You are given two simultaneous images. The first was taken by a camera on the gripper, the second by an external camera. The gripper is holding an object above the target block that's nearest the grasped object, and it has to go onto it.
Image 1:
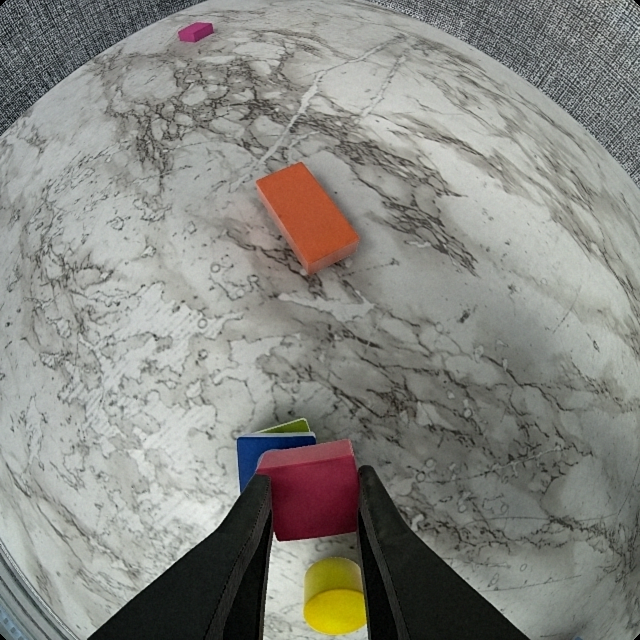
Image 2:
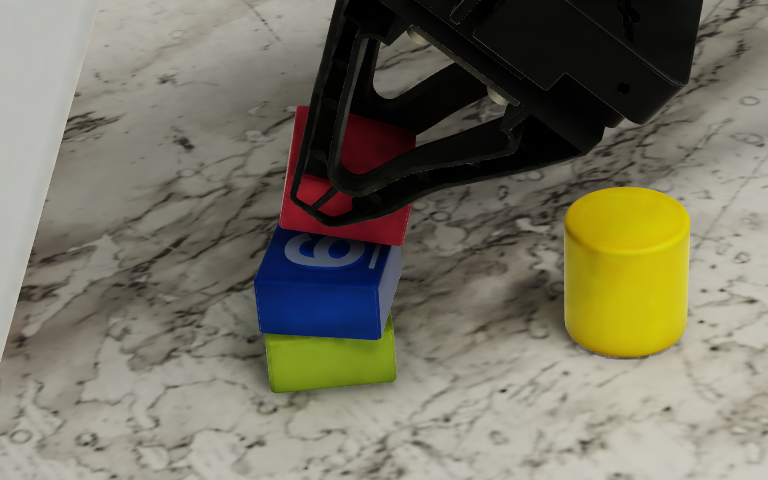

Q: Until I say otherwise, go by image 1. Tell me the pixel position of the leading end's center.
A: (314, 481)
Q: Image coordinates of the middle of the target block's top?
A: (277, 475)
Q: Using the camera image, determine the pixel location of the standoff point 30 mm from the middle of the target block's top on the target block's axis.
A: (267, 499)
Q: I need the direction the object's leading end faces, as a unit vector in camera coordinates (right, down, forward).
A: [0.01, 0.02, 1.00]
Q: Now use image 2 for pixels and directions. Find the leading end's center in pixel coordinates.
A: (344, 200)
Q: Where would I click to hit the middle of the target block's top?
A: (327, 248)
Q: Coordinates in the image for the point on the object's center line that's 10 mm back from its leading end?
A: (350, 167)
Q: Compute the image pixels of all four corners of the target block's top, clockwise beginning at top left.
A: (280, 211), (400, 217), (377, 287), (251, 280)
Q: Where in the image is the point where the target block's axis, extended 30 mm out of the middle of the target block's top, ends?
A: (318, 137)
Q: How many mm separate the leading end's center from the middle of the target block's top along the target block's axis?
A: 5.1 mm
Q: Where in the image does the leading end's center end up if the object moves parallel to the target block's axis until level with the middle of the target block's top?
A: (345, 218)
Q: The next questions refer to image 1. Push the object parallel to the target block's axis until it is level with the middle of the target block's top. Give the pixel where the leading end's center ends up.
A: (314, 478)
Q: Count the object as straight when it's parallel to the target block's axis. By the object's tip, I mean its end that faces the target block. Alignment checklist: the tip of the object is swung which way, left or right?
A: right
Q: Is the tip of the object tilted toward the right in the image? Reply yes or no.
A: yes
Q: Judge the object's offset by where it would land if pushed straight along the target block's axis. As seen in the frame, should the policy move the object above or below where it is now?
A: Above
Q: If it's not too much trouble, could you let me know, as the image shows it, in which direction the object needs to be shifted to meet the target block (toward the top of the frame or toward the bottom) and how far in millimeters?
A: Toward the top of the frame, 1.0 mm
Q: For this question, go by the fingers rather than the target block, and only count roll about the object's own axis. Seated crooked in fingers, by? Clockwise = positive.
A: -10°
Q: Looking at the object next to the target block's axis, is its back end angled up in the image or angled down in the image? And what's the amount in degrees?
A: 13 degrees down
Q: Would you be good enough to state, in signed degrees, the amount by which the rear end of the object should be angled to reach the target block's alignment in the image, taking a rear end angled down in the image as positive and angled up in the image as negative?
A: -13°
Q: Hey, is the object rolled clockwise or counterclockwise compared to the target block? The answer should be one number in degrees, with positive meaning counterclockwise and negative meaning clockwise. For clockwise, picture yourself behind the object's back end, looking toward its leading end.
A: 8
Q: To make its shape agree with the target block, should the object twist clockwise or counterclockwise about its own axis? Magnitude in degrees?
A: 8 degrees clockwise
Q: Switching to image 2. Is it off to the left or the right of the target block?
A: right
